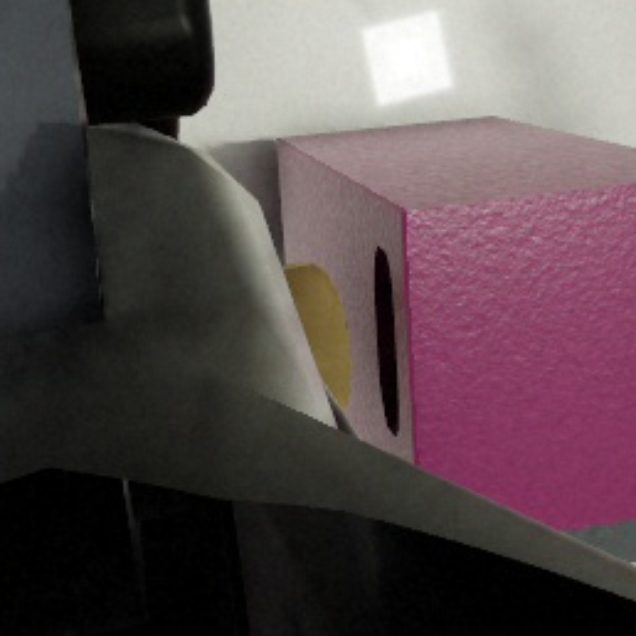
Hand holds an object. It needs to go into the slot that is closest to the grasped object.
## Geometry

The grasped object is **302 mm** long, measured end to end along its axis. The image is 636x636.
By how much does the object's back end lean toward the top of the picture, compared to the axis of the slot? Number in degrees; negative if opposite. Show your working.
Leading end at (345, 342)
10 mm back along its center line: (278, 352)
If it were straight, that would be at (278, 350)
The difference has a component of 1.6 px toward the bottom of the picture
At about 7.03 px/mm, that's 1.6 / 7.03 = 0.2 mm
Its back end leans asin(0.2 / 10) = 1° that way, so its leading end points toward the top of the picture
Final answer: -1
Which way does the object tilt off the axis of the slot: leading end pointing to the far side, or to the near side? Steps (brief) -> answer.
If it were straight, the object would be seen about 76° from end-on
It's seen about 78° from end-on
Its back end leans 78 - 76 = 2° to the far side, so its leading end points to the near side
Final answer: near side
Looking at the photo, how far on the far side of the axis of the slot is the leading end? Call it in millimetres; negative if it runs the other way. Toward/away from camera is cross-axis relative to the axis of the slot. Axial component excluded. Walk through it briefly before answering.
Leading end at (345, 342), slot at (386, 341)
Gap along the axis ≈ 5.0 mm
Pushed straight in, it lands at (379, 337)
Its miss has a component of 6.3 px to the far side
Scale that way ≈ 1.91 px/mm
Offset = 6.3 / 1.91 = 3.3 mm
Final answer: +3.3
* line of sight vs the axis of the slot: 74°
